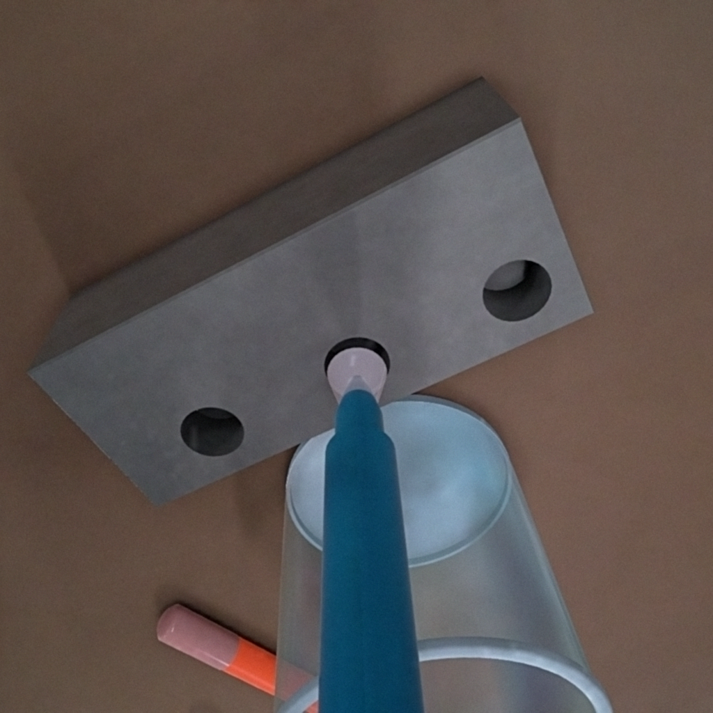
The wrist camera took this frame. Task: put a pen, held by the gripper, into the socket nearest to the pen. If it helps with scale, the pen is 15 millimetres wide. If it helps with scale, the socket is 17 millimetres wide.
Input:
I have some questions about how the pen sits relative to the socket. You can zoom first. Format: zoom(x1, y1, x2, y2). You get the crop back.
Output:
zoom(230, 270, 470, 510)
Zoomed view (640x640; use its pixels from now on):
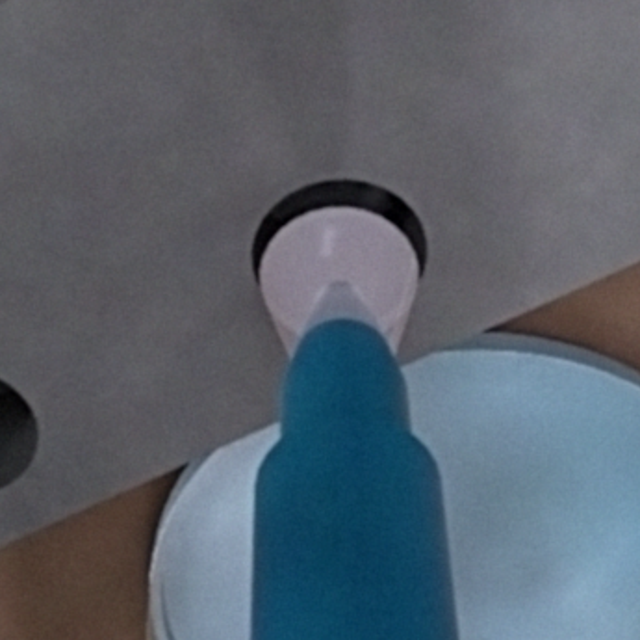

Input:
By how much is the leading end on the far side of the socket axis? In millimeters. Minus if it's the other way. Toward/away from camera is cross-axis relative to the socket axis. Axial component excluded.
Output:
0

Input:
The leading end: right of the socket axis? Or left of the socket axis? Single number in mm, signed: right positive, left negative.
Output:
0

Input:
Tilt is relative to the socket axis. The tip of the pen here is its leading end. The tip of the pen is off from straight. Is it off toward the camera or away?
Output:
away

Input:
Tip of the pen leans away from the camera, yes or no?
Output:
Yes

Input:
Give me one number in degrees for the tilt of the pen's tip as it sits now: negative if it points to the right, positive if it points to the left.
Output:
-2°

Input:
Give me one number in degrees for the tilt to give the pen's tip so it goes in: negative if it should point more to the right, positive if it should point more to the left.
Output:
+2°

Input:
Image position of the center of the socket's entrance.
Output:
(339, 254)

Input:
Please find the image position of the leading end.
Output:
(338, 266)

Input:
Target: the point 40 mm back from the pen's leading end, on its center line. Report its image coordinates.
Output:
(349, 531)

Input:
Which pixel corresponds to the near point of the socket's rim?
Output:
(331, 179)

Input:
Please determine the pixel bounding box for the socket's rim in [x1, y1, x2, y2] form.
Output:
[251, 179, 427, 325]

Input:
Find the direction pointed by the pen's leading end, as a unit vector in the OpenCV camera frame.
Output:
[-0.02, -0.50, 0.87]

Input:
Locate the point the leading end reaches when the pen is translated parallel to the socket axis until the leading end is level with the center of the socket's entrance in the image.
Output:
(337, 253)

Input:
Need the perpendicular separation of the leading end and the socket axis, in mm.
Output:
0 mm
